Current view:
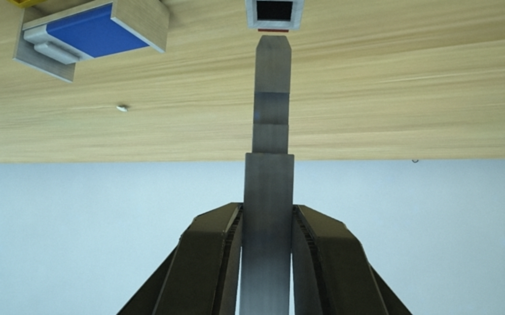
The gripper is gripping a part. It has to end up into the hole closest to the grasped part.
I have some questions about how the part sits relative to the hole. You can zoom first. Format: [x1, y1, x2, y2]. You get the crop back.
[200, 0, 380, 180]
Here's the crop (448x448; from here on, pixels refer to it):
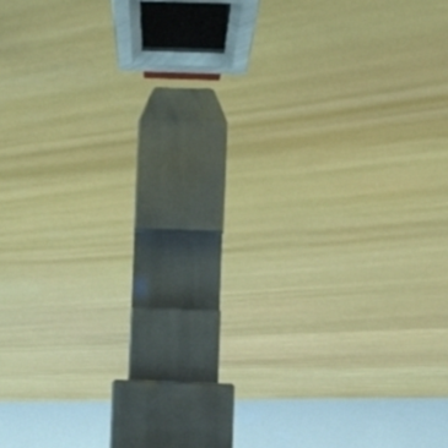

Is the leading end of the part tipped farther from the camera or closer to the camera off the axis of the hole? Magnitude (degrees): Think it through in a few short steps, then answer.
If it were straight, the part would be seen about 61° from end-on
It's seen about 69° from end-on
Its back end leans 69 - 61 = 8° farther from the camera, so its leading end points closer to the camera
Final answer: 8 degrees closer

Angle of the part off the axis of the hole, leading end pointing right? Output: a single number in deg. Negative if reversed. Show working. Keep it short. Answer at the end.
Leading end at (182, 98)
30 mm back along its center line: (172, 380)
If it were straight, that would be at (169, 376)
The difference has a component of 3.4 px right
At about 9.8 px/mm, that's 3.4 / 9.8 = 0.3 mm
Its back end leans asin(0.3 / 30) = 1° that way, so its leading end points left
Final answer: -1

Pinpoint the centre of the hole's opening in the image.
(183, 35)

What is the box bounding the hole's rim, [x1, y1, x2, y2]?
[134, 3, 235, 63]

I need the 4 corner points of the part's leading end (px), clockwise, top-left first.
(148, 83), (219, 85), (214, 112), (148, 110)

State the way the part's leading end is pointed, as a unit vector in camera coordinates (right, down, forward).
[0.04, -1.00, 0.03]

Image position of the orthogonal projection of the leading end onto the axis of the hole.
(180, 98)

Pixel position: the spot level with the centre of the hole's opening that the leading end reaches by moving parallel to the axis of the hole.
(185, 35)
